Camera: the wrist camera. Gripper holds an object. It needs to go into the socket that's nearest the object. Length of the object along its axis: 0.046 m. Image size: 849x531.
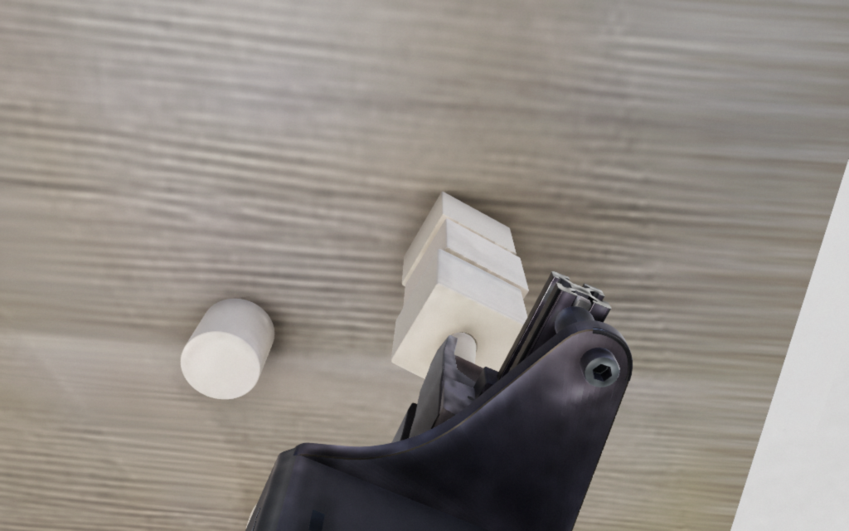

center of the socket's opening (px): [460, 347]
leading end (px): [460, 346]
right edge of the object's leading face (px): [476, 345]
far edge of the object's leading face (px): [461, 360]
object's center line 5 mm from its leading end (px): [459, 353]
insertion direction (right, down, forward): [0.01, -0.38, 0.93]
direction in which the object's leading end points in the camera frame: [0.09, -0.28, 0.96]
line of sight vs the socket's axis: 28 degrees
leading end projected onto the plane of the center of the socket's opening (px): [460, 339]

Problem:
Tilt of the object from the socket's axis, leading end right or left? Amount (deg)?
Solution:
right, 4 degrees

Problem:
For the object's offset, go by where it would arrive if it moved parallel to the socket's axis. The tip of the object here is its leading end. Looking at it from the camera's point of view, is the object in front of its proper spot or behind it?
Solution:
front
